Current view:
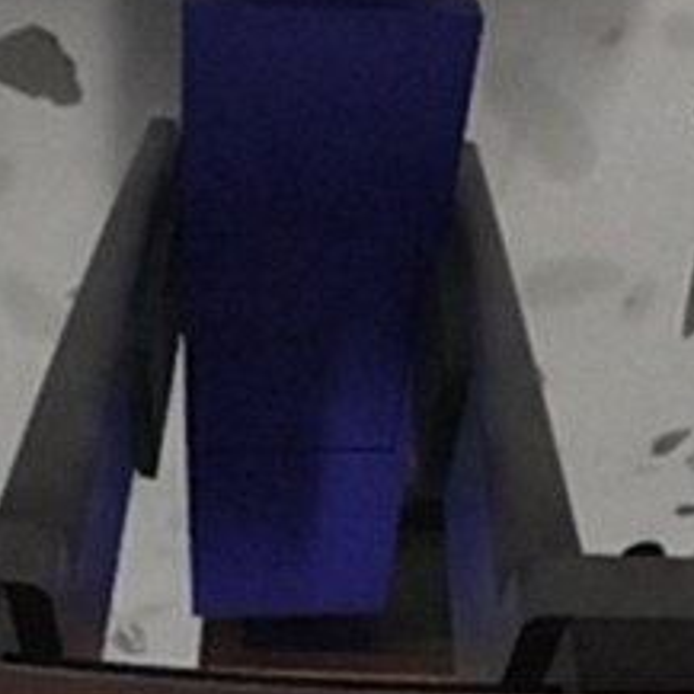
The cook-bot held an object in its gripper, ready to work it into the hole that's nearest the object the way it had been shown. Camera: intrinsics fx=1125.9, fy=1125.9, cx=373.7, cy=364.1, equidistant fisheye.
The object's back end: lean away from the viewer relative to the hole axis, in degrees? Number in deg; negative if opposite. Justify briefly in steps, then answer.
Leading end at (282, 541)
50 mm back along its center line: (297, 305)
If it were straight, that would be at (296, 306)
The difference has a component of 0.8 px away from the viewer
At about 4.77 px/mm, that's 0.8 / 4.77 = 0.2 mm
Its back end leans asin(0.2 / 50) = 0° that way
Final answer: 0

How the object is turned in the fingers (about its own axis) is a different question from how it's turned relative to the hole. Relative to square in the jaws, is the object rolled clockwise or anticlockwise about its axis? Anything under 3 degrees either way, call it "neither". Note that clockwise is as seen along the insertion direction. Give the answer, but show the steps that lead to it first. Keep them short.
Across its leading end, its midline runs from (192, 542) to (371, 539)
Square in the fingers, that would run from (192, 535) to (372, 546)
So it's rolled about 6° anticlockwise
Final answer: Anticlockwise

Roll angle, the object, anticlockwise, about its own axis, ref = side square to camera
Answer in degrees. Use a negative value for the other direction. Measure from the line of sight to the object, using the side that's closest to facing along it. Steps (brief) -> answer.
Across its leading end, its midline runs from (192, 542) to (371, 539)
Square to the camera, that would run from (192, 535) to (372, 546)
So it's rolled about 6° anticlockwise
Final answer: +6

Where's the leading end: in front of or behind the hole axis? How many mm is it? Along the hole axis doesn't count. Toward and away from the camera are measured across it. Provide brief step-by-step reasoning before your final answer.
Leading end at (282, 541), hole at (368, 553)
Gap along the axis ≈ 1.9 mm
Pushed straight in, it lands at (282, 548)
Its miss has a component of 3.6 px toward the viewer
Scale that way ≈ 4.71 px/mm
Offset = 3.6 / 4.71 = 0.8 mm
Final answer: In front, 0.8 mm

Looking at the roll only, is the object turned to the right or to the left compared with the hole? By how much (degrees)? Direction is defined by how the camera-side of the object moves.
Right, 5 degrees

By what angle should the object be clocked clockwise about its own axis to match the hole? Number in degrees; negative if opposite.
+5

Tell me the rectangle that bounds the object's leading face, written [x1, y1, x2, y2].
[192, 473, 382, 616]

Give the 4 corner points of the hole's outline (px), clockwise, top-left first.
(273, 475), (459, 484), (474, 639), (265, 631)

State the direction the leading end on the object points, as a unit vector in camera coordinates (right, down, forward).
[-0.10, 0.74, 0.67]

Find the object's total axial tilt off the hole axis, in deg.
0 degrees
